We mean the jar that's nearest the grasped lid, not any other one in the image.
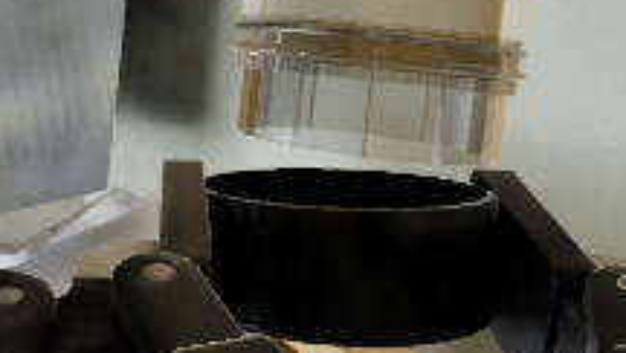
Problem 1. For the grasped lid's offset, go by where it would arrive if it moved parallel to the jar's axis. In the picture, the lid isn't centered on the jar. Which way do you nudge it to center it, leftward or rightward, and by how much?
Rightward, 3 mm
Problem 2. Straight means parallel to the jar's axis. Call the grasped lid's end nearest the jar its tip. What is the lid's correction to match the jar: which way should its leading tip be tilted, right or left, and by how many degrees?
Right, 5 degrees
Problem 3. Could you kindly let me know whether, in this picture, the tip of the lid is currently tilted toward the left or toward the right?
The tip is tilted toward the left.
